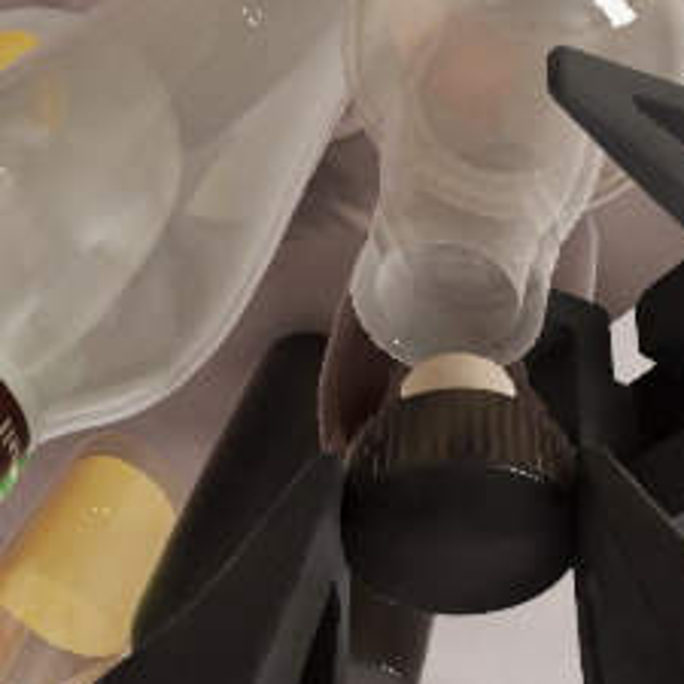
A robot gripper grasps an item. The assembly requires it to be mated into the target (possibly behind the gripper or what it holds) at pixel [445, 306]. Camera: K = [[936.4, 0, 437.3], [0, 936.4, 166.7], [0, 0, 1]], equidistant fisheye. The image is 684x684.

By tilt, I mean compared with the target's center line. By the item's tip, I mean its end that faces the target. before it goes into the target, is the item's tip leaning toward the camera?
no
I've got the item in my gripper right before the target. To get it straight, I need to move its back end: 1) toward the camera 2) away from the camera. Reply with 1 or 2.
2
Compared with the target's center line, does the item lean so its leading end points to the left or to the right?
Left
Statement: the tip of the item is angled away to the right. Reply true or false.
false
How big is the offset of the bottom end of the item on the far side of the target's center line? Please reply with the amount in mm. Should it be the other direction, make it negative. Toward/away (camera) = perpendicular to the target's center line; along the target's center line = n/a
-1.7
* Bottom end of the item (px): (457, 393)
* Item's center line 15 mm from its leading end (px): (459, 472)
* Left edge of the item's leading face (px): (401, 384)
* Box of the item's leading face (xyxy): [400, 348, 514, 435]
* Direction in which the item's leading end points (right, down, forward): [0.00, -0.44, 0.90]
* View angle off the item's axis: 40°
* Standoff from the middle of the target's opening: 19.2 mm
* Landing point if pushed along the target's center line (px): (479, 306)
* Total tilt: 11°
